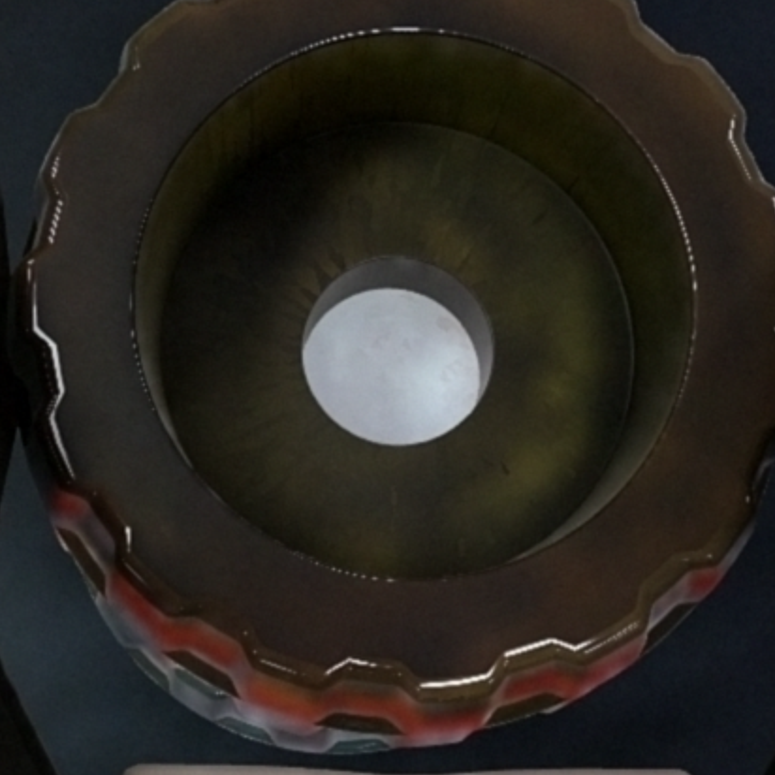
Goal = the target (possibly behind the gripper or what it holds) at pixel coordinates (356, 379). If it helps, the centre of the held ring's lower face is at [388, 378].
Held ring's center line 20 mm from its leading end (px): [403, 331]
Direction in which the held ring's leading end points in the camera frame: [-0.01, 0.21, 0.98]
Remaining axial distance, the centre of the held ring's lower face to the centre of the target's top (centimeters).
Hard to tell from nearly end-on: roughly 0.00 to 0.90 cm. A look from the side would settle it.
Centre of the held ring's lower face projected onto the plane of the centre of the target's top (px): [384, 389]
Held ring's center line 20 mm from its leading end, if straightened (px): [405, 338]
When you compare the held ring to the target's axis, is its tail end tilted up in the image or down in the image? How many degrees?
2° up
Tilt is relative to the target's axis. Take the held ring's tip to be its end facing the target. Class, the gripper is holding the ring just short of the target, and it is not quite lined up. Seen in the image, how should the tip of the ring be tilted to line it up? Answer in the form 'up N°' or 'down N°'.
up 2°
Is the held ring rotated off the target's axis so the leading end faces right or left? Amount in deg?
0°
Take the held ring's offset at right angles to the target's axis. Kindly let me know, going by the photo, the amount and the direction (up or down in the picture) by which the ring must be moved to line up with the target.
Up, 0.9 mm
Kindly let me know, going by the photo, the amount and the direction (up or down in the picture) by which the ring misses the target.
Down, 0.9 mm
